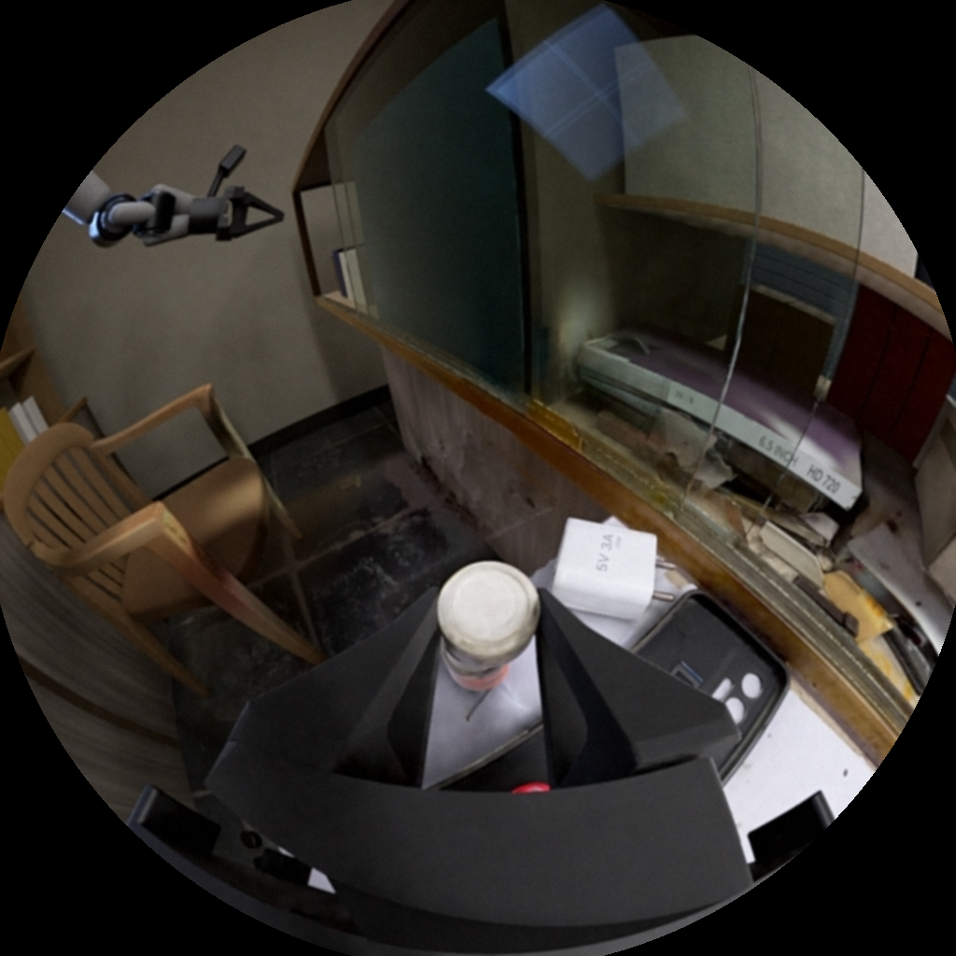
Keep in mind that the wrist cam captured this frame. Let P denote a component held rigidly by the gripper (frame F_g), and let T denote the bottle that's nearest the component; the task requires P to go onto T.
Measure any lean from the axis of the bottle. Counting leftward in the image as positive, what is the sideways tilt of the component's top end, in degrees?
-3°
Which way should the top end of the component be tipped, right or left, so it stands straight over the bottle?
It should be tipped left.
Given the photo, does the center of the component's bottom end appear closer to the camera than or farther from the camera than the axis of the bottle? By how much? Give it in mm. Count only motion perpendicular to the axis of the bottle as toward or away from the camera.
closer, 4 mm
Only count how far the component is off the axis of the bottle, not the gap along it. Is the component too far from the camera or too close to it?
Too close to the camera, by 4 mm.
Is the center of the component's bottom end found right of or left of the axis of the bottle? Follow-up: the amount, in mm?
right, 6 mm
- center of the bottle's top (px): [473, 632]
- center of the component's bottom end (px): [488, 621]
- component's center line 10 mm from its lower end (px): [488, 609]
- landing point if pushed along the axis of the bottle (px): [490, 638]
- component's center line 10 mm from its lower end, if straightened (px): [486, 608]
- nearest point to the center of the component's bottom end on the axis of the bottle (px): [468, 614]
